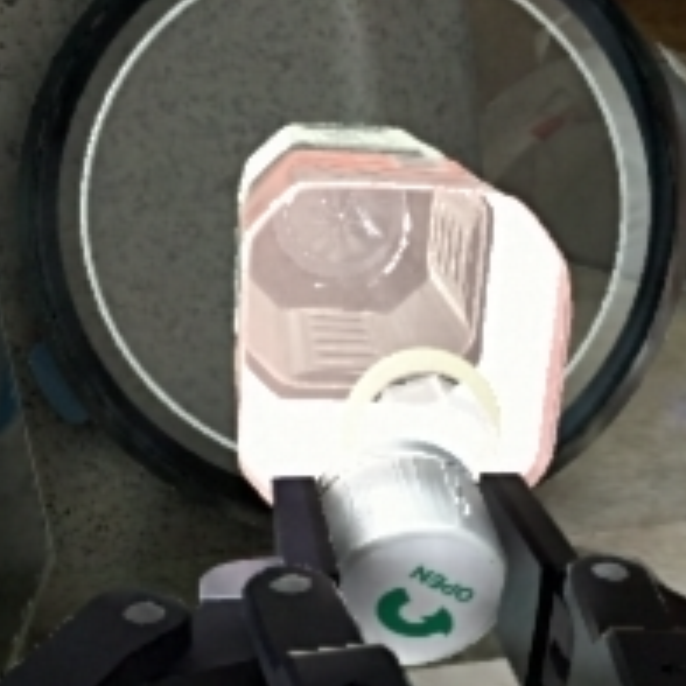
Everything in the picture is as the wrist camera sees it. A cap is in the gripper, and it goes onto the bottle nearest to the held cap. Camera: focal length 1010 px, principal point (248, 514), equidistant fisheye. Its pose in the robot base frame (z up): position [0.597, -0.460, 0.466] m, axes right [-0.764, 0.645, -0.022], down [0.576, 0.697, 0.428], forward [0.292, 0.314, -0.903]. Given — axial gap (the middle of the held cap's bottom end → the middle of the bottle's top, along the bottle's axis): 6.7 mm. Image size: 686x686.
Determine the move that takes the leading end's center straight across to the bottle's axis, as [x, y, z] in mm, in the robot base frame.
[-10.1, 2.5, 0.0]
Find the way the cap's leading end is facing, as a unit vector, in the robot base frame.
[-0.09, -0.20, -0.98]
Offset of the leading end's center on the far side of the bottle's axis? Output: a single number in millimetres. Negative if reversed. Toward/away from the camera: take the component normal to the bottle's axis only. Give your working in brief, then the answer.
Leading end at (390, 511), bottle at (440, 472)
Gap along the axis ≈ 6.7 mm
Pushed straight on, it lands at (386, 495)
Its miss has a component of 6.0 px further from the camera
Scale that way ≈ 5.1 px/mm
Offset = 6.0 / 5.1 = 1.2 mm
Final answer: 1.2
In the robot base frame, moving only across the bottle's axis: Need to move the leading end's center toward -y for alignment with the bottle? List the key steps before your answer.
Move to the right ≈ 10.4 mm, along [-0.94, 0.35, 0.00]
Move further from the camera ≈ -1.2 mm, along [0.35, 0.94, 0.00]
y: 10.4 × 0.35 + -1.2 × 0.94 = 2.5 mm
Final answer: No
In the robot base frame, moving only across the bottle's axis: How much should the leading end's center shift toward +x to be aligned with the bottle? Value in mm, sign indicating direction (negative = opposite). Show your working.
Move to the right ≈ 10.4 mm, along [-0.94, 0.35, 0.00]
Move further from the camera ≈ -1.2 mm, along [0.35, 0.94, 0.00]
x: 10.4 × -0.94 + -1.2 × 0.35 = -10.2 mm
Final answer: -10.2
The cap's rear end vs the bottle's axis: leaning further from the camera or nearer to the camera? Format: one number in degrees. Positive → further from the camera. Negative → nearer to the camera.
13
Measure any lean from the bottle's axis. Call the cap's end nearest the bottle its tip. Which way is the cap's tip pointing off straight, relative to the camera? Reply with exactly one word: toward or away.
toward
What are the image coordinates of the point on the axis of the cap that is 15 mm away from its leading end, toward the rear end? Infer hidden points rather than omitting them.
(404, 568)
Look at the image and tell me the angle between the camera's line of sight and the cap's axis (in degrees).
39
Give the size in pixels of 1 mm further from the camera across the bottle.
5.1
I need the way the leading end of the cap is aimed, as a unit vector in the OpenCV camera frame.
[-0.04, -0.61, 0.79]
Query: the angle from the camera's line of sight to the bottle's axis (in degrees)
25
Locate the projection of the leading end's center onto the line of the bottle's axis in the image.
(446, 488)
